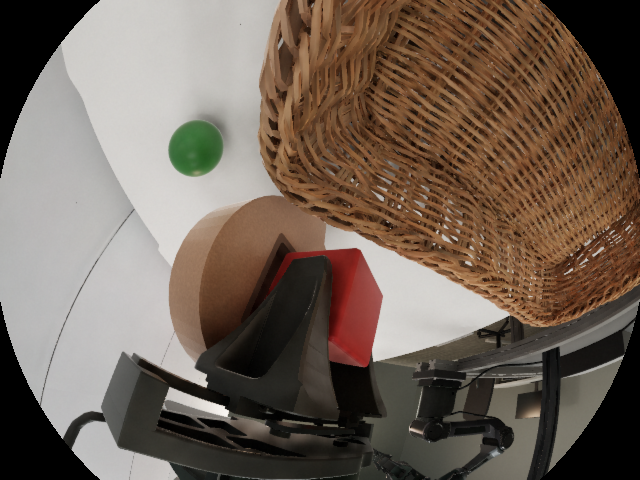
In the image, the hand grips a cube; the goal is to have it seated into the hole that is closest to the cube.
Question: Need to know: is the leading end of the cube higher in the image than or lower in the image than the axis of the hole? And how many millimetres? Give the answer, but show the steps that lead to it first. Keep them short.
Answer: Leading end at (292, 306), hole at (288, 297)
Gap along the axis ≈ 3.9 mm
Pushed straight in, it lands at (287, 305)
Its miss has a component of 7.5 px toward the bottom of the picture
Scale that way ≈ 1.53 px/mm
Offset = 7.5 / 1.53 = 4.9 mm
So: lower, 4.9 mm

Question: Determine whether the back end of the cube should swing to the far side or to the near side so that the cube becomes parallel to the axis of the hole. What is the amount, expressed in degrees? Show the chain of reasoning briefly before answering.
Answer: If it were straight, the cube would be seen about 56° from end-on
It's seen about 51° from end-on
Its back end leans 56 - 51 = 5° to the near side, so its leading end points to the far side
So: far side, 5°

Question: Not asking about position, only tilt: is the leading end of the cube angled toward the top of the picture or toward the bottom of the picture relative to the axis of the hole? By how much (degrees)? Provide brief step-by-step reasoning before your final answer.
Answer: Leading end at (292, 306)
30 mm back along its center line: (333, 309)
If it were straight, that would be at (335, 310)
The difference has a component of 1.1 px toward the top of the picture
At about 1.74 px/mm, that's 1.1 / 1.74 = 0.6 mm
Its back end leans asin(0.6 / 30) = 1° that way, so its leading end points toward the bottom of the picture
So: down, 1°

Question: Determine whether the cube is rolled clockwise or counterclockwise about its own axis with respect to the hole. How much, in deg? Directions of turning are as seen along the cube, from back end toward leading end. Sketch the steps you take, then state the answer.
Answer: Across its leading end, its midline runs from (277, 340) to (305, 274)
Matched to the hole, that would run from (279, 341) to (304, 273)
So it's rolled about 4° clockwise
So: clockwise, 4°

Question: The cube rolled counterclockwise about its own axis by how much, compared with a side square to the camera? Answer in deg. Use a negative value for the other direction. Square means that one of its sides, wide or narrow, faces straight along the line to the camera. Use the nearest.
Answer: -25

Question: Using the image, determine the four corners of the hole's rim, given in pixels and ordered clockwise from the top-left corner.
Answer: (281, 240), (315, 283), (295, 347), (247, 318)
